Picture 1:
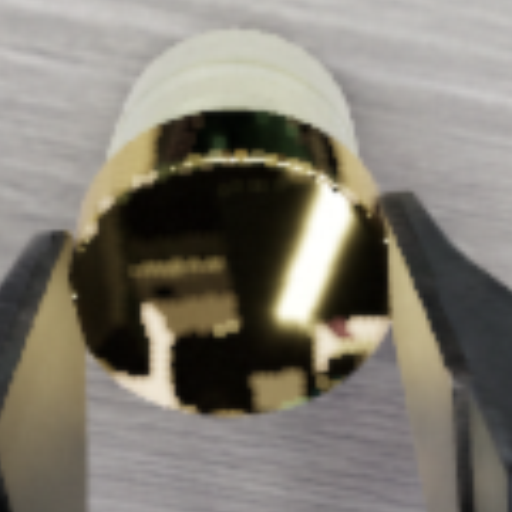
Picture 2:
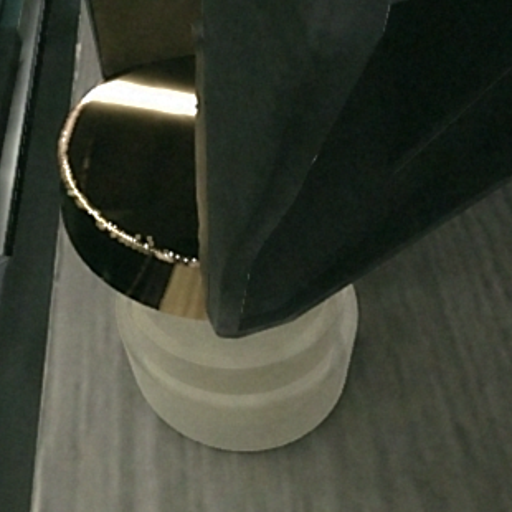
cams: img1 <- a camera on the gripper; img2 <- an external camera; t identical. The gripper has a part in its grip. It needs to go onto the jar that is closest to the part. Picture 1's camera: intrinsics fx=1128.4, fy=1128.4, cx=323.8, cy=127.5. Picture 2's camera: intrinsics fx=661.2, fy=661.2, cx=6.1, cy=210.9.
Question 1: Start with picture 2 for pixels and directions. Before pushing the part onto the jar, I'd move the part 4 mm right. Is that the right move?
No. Swing the part's rear end 11° left and 4° to the near side, pivoting on its leading end. Then make that move, and push it straight on.
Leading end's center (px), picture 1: [234, 242]
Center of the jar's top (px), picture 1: [231, 209]
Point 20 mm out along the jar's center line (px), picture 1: [228, 252]
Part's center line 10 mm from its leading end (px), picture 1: [234, 276]
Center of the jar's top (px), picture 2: [227, 266]
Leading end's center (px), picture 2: [202, 201]
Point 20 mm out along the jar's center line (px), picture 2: [223, 212]
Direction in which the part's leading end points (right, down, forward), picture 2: [0.10, 0.67, 0.74]
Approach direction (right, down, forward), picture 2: [0.29, 0.60, 0.75]
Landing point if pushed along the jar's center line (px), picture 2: [209, 266]
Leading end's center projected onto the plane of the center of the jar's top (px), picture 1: [237, 192]
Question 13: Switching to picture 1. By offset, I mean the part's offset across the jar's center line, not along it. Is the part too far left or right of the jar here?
right
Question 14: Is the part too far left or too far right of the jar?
right
